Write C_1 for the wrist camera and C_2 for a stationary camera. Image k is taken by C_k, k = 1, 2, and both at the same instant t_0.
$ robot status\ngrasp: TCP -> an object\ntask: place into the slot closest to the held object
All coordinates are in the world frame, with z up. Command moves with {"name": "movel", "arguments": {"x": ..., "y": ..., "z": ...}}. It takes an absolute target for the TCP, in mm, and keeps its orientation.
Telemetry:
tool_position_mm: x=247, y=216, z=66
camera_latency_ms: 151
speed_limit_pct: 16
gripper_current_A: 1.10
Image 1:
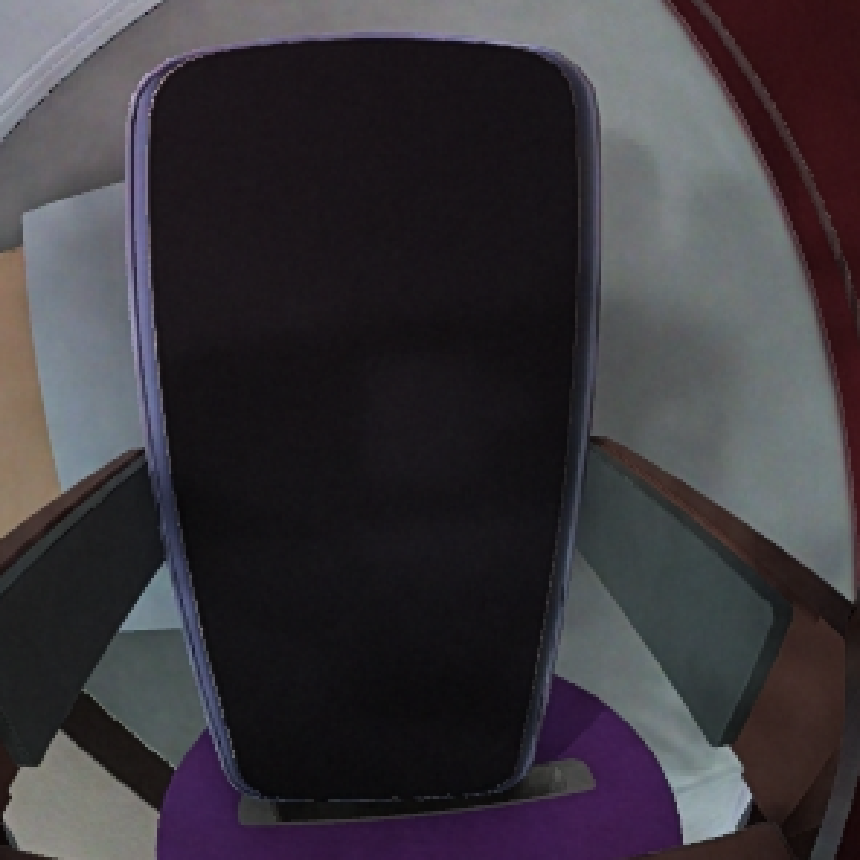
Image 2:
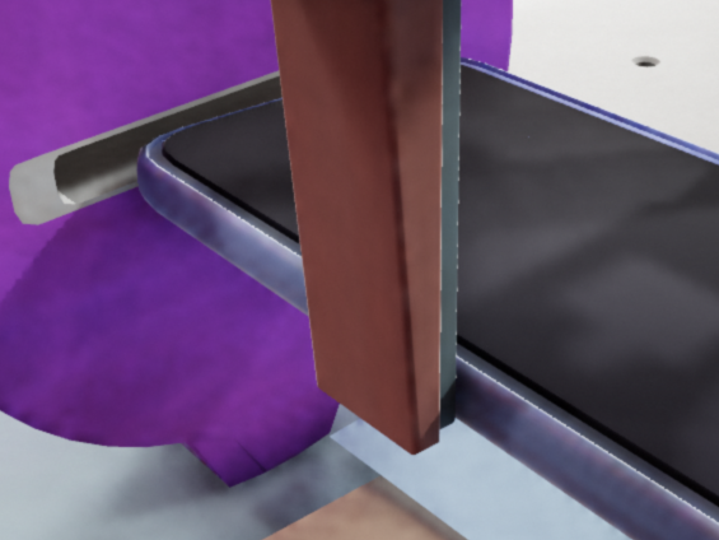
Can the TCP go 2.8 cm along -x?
{"name": "movel", "arguments": {"x": 219, "y": 216, "z": 66}}
